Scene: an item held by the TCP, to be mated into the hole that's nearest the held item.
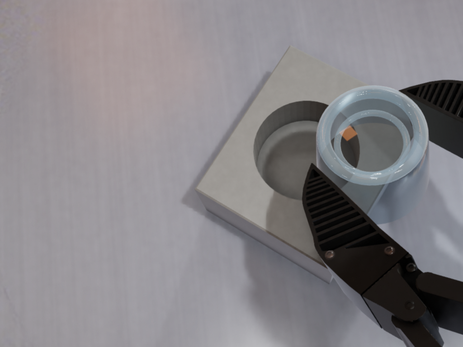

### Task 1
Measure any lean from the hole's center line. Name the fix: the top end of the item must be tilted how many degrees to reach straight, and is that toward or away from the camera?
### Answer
3 degrees toward the camera
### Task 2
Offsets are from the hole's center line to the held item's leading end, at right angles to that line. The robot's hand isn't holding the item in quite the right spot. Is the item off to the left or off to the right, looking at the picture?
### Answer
It's off to the right.
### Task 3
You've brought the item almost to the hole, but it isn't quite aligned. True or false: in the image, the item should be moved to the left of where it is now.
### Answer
True
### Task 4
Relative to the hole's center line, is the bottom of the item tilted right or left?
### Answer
right
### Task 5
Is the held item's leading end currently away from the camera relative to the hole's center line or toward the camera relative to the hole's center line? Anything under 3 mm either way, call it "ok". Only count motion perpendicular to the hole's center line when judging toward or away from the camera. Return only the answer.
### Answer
toward
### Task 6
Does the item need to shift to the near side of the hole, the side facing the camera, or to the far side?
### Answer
far
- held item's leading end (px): (372, 172)
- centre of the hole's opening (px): (306, 149)
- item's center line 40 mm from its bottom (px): (371, 135)
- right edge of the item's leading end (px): (429, 179)
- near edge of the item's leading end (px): (364, 224)
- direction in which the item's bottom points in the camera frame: [0.21, 0.37, 0.91]
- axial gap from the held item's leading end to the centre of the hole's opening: 11.7 mm
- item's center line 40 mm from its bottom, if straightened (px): (382, 142)
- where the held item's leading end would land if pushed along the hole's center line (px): (369, 179)
